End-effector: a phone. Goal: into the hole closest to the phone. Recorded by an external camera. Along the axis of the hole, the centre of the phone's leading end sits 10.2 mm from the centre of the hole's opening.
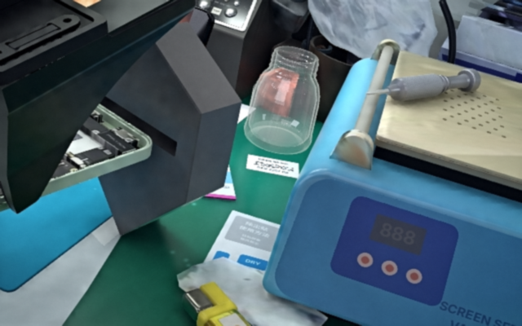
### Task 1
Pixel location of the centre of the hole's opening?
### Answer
(133, 121)

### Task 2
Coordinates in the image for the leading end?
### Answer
(118, 121)

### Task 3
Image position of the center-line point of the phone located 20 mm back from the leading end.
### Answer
(89, 129)

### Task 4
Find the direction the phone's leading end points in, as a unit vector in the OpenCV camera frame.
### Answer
[0.61, -0.27, 0.74]

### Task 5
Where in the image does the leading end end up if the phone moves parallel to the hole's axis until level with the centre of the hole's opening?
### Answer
(132, 117)

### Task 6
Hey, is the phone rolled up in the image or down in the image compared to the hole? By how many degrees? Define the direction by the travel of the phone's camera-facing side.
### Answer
Down, 1 degree

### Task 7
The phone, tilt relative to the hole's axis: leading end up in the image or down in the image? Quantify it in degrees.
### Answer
0 degrees

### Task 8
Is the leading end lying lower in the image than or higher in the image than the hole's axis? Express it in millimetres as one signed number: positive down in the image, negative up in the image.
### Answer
-2.5

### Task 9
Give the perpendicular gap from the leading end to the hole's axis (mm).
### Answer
2.5 mm
